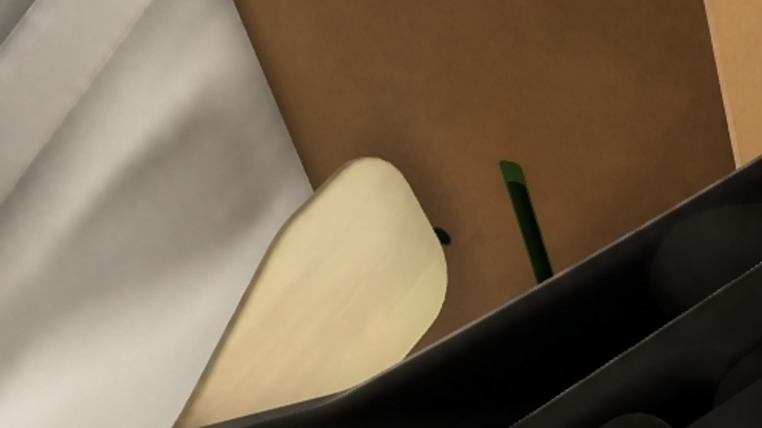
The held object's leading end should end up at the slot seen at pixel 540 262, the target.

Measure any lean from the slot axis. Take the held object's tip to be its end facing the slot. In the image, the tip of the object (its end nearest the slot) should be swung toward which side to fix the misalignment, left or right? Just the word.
right
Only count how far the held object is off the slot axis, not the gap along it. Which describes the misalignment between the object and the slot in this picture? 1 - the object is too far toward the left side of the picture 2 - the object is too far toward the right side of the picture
1
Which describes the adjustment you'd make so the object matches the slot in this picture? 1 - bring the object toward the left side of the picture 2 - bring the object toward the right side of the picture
2
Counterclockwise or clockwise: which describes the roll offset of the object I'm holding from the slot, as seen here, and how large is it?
Counterclockwise, 11.1°.
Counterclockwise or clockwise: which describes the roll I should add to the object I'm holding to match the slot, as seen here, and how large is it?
Clockwise, 11.1°.
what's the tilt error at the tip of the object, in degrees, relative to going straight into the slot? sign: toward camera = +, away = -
-4.4°
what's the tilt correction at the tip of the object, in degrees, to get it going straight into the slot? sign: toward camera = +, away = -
+4.4°
